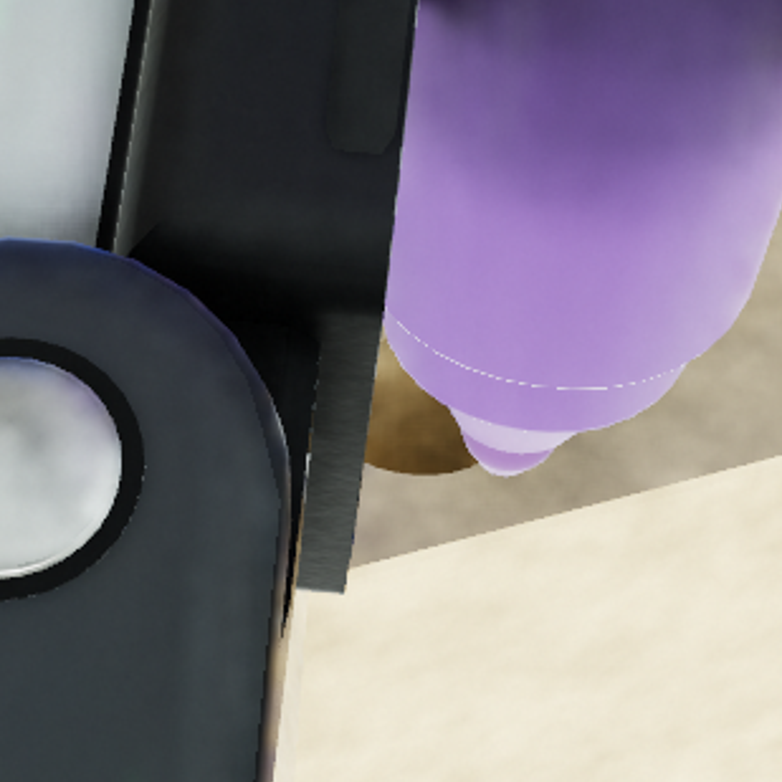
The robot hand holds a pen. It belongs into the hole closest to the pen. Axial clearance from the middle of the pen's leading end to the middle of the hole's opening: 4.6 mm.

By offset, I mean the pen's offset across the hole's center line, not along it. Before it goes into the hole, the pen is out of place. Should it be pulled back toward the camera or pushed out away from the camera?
Pushed out
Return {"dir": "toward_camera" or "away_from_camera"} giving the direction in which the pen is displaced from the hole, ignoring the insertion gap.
{"dir": "toward_camera"}
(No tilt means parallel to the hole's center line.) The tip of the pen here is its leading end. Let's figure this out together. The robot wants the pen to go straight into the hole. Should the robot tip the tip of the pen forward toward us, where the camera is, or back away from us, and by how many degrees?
Forward toward us, 19 degrees.
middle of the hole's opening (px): (417, 405)
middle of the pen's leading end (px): (502, 460)
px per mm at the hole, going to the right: 21.3
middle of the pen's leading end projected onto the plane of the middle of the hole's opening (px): (494, 523)
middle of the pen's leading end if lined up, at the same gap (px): (424, 341)
